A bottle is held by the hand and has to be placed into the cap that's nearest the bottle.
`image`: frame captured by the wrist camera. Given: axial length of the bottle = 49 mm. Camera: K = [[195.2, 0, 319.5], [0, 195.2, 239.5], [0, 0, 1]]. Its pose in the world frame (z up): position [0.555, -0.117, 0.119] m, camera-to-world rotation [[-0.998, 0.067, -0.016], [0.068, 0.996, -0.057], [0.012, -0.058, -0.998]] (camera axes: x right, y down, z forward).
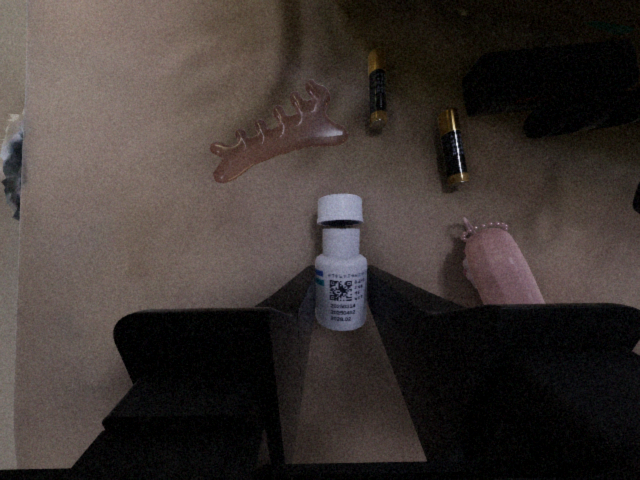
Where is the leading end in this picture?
(340, 228)
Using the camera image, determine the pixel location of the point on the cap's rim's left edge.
(320, 223)
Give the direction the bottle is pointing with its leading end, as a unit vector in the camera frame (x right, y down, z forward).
[-0.01, -1.00, -0.08]
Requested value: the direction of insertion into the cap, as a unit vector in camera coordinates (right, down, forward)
[-0.01, -1.00, 0.06]
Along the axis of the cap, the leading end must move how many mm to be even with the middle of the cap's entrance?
3.6 mm
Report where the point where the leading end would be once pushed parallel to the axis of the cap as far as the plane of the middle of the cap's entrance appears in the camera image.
(340, 221)
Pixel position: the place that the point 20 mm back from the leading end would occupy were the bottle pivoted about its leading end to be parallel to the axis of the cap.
(341, 267)
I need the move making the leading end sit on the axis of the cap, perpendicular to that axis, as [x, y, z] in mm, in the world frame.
[-0.1, 0.0, -4.6]
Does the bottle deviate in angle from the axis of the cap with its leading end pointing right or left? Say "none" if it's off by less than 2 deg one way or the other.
none
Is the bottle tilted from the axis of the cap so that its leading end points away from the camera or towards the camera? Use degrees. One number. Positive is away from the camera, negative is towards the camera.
-8
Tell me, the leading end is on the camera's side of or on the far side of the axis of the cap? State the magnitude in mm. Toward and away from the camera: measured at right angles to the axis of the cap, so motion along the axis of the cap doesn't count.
Unclear from this view: somewhere between 16.0 mm to the camera's side and 0.0 mm. A closer look or another angle would help.
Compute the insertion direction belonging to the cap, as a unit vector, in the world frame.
[-0.05, -1.00, 0.00]
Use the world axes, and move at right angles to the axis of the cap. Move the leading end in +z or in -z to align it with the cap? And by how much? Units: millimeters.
Hard to tell from this view: somewhere between 16.0 mm -z and 3.0 mm -z. A closer look or another angle would help.
